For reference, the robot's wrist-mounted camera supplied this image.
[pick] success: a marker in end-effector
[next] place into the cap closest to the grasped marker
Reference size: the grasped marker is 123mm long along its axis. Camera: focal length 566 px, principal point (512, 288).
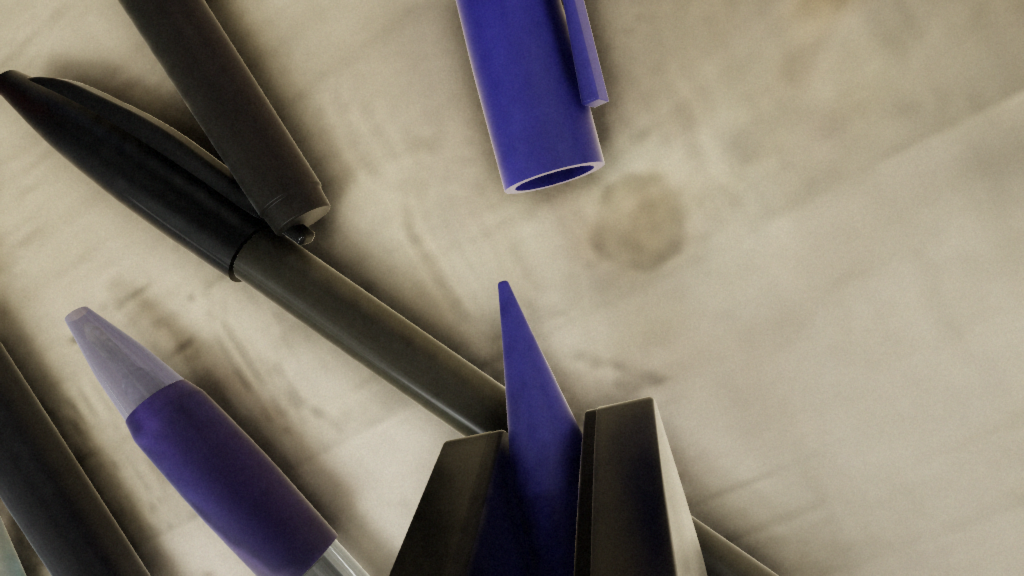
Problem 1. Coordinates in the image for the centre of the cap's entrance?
(554, 178)
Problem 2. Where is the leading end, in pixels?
(502, 281)
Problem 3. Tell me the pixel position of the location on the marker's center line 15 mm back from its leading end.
(541, 426)
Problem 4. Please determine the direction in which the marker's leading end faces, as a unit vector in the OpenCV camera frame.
[-0.26, -0.96, 0.08]
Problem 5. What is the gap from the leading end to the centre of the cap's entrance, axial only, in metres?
0.010
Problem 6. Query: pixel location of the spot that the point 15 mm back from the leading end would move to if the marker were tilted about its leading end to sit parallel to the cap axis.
(540, 423)
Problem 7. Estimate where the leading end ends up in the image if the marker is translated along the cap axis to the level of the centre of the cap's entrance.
(477, 187)
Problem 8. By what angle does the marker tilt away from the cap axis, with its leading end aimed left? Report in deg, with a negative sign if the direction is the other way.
0
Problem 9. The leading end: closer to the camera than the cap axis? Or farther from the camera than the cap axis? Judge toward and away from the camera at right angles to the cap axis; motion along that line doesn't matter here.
Closer
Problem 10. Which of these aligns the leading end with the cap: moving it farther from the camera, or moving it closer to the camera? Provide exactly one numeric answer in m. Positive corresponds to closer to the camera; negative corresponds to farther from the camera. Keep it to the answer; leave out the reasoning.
-0.008
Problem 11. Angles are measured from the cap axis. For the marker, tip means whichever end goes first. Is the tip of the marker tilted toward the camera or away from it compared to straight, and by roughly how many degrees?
Away from the camera, 6°
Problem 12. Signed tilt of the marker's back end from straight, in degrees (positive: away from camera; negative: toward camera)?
-6°
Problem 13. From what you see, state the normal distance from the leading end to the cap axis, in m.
0.012
